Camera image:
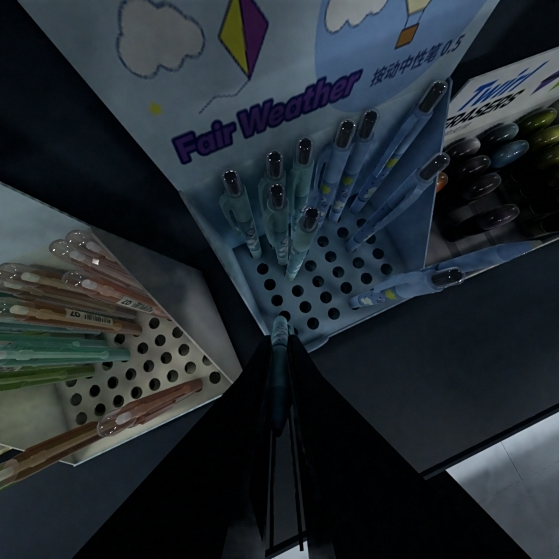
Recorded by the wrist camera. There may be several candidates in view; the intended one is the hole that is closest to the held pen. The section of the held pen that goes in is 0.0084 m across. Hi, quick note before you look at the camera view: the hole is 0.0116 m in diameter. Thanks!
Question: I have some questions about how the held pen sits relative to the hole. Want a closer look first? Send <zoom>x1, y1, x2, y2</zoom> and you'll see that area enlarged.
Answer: <zoom>250, 260, 350, 360</zoom>
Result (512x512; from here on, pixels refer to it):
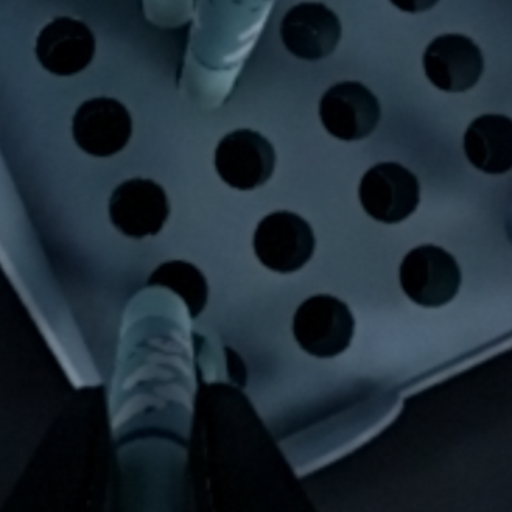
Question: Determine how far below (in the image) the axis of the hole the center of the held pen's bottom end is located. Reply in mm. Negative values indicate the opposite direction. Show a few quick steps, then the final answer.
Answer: Leading end at (156, 304), hole at (177, 291)
Gap along the axis ≈ 2.2 mm
Pushed straight in, it lands at (156, 303)
Its miss has a component of 12.0 px down in the image
Scale that way ≈ 5.44 px/mm
Offset = 12.0 / 5.44 = 2.2 mm
=> 2.2
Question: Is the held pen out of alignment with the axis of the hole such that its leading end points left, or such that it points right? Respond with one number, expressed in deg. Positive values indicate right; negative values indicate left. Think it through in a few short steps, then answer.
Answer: Leading end at (156, 304)
50 mm back along its center line: (154, 377)
If it were straight, that would be at (151, 335)
The difference has a component of 2.1 px right
At about 7.36 px/mm, that's 2.1 / 7.36 = 0.3 mm
Its rear end leans asin(0.3 / 50) = 0° that way
=> 0
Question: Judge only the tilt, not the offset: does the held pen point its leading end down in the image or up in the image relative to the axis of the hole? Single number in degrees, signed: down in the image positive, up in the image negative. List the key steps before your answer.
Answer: Leading end at (156, 304)
50 mm back along its center line: (154, 377)
If it were straight, that would be at (151, 335)
The difference has a component of 42.5 px down in the image
At about 7.52 px/mm, that's 42.5 / 7.52 = 5.7 mm
Its rear end leans asin(5.7 / 50) = 7° that way, so its leading end points up in the image
=> -7
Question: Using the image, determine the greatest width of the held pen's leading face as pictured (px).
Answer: 46 px
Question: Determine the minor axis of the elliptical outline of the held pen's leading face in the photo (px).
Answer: 44 px
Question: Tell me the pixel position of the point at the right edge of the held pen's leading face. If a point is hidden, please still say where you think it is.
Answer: (179, 304)
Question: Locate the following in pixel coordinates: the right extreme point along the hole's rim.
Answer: (208, 291)
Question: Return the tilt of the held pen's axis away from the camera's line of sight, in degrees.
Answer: 11°
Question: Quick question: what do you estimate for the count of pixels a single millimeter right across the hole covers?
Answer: 5.4
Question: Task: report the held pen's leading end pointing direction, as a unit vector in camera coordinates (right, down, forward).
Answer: [0.01, 0.00, 1.00]
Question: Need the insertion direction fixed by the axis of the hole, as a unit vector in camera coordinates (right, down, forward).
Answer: [0.02, 0.11, 0.99]
